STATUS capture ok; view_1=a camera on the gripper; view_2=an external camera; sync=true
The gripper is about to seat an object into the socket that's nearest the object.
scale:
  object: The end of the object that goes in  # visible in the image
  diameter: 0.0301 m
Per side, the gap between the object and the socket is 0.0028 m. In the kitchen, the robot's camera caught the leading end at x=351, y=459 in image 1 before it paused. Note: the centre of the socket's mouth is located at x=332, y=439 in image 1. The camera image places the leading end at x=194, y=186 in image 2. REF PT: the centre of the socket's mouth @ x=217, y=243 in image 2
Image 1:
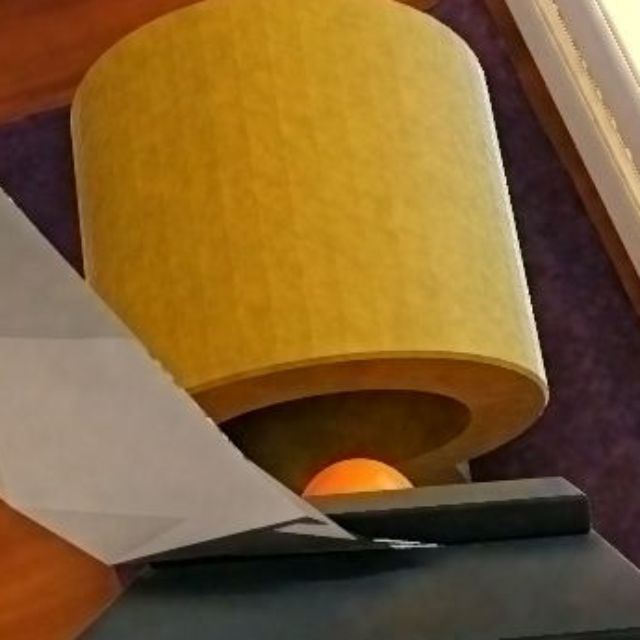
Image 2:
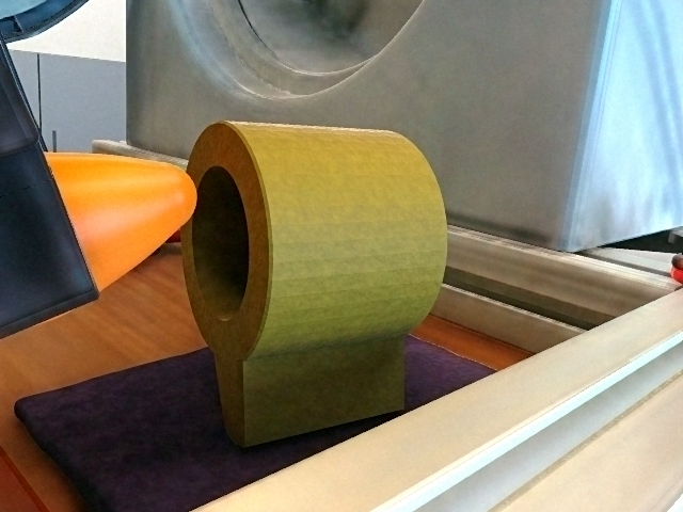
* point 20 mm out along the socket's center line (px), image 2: x=128, y=248
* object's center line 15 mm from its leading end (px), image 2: x=125, y=208
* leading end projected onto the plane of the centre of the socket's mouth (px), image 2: x=223, y=186
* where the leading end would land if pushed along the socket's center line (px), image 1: x=342, y=403

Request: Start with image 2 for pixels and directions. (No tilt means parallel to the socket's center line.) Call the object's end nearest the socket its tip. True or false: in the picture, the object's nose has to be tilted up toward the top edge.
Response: False

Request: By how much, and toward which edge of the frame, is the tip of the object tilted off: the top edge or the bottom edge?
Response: 17° toward the top edge

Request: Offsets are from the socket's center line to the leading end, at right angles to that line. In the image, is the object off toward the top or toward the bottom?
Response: Top

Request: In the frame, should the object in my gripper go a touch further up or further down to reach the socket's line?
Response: down

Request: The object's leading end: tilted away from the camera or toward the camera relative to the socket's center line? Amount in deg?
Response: 6° toward

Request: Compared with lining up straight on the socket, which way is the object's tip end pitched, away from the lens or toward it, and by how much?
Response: Toward the lens, 6°

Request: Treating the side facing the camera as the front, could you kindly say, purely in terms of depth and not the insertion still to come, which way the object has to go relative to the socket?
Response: Toward the back

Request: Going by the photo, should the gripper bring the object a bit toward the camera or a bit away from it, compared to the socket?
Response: A bit away from the camera, 5 mm.
